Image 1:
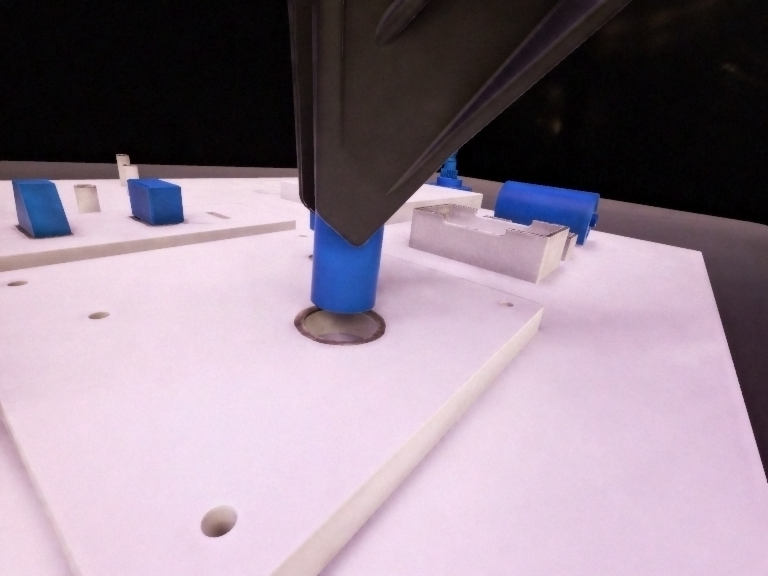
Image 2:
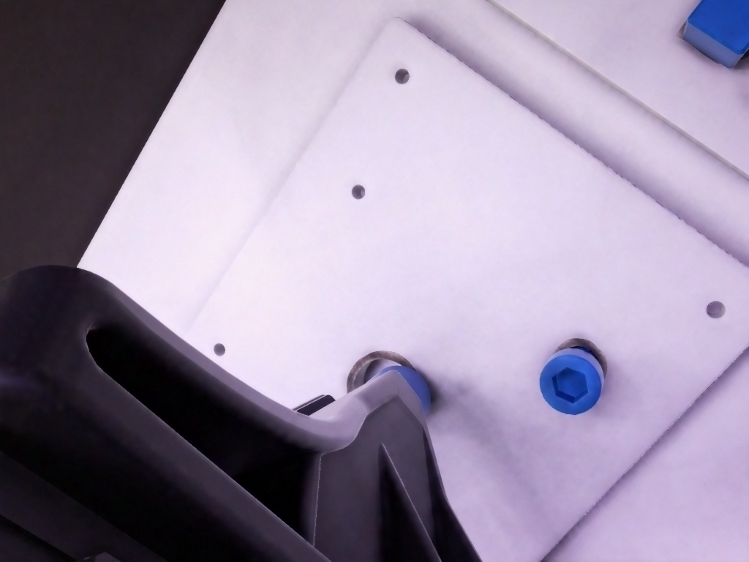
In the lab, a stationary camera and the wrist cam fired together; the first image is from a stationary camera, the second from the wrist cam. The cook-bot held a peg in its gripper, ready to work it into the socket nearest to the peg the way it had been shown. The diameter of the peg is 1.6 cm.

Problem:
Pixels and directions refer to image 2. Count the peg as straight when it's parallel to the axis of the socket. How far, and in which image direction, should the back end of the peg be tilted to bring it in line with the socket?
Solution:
3° to the left
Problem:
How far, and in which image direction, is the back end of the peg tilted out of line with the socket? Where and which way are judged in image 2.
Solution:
3° to the right
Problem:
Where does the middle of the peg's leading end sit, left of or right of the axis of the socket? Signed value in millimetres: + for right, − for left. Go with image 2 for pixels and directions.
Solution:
+5
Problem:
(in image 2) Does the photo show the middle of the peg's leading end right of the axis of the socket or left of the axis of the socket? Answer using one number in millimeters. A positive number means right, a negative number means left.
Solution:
+5
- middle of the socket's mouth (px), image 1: (341, 322)
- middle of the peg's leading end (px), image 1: (343, 301)
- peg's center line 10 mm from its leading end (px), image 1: (346, 263)
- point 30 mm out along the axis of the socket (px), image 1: (349, 193)
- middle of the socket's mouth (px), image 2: (384, 392)
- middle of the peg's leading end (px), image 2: (400, 396)
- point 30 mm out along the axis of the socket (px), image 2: (337, 426)
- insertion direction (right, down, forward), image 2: [0.35, -0.10, 0.93]
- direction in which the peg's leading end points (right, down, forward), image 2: [0.30, -0.12, 0.95]
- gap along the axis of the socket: 3 mm
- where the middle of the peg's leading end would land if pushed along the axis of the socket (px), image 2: (403, 393)
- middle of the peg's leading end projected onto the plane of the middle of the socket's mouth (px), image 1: (342, 312)
